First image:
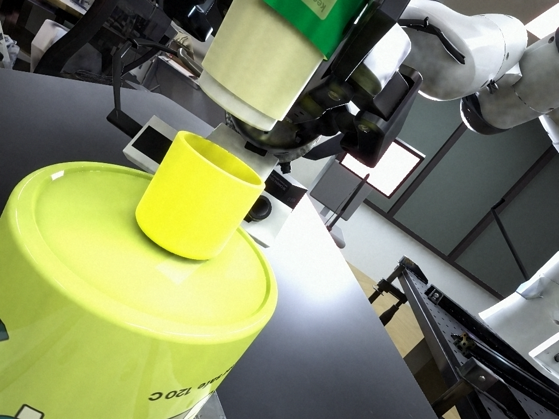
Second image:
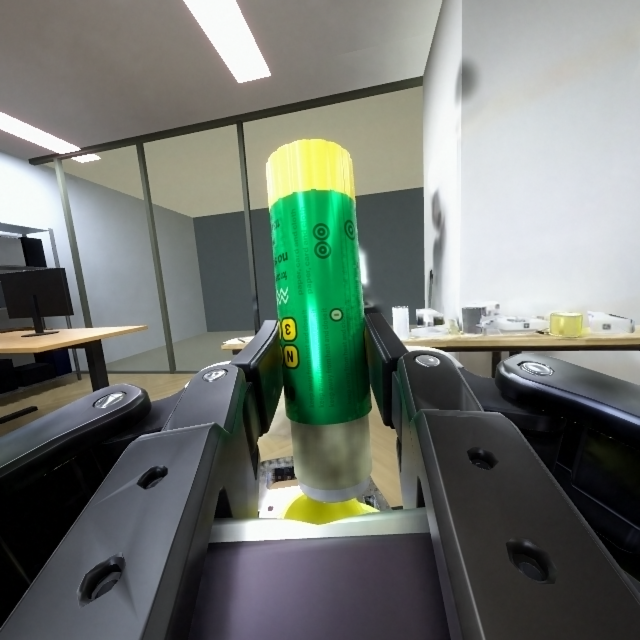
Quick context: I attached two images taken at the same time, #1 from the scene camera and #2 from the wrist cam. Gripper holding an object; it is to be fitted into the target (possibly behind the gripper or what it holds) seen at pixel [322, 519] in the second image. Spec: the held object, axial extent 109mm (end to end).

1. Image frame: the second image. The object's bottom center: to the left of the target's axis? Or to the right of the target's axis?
Right
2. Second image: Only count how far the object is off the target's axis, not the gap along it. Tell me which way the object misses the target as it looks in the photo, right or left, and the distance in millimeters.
Right, 5 millimeters
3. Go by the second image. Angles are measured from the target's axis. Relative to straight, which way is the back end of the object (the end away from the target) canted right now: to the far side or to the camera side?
Far side
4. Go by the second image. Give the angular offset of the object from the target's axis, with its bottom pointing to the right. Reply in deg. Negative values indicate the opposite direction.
+1
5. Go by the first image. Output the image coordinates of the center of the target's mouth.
(224, 159)
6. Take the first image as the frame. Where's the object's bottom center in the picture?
(235, 107)
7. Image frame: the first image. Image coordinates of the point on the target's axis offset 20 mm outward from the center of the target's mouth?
(259, 103)
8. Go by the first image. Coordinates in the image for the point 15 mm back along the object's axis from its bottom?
(263, 60)
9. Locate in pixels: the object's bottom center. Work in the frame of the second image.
(334, 479)
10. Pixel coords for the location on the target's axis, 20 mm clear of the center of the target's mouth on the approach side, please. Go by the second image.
(318, 468)
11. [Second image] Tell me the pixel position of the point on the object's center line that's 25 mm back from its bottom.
(328, 407)
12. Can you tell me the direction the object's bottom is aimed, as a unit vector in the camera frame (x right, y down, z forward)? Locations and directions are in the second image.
[0.08, 1.00, -0.02]
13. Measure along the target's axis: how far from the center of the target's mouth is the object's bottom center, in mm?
15 mm
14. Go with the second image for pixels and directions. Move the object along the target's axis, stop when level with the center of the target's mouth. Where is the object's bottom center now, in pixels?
(336, 518)
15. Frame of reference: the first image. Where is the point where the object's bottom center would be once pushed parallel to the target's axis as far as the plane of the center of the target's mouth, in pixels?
(210, 149)
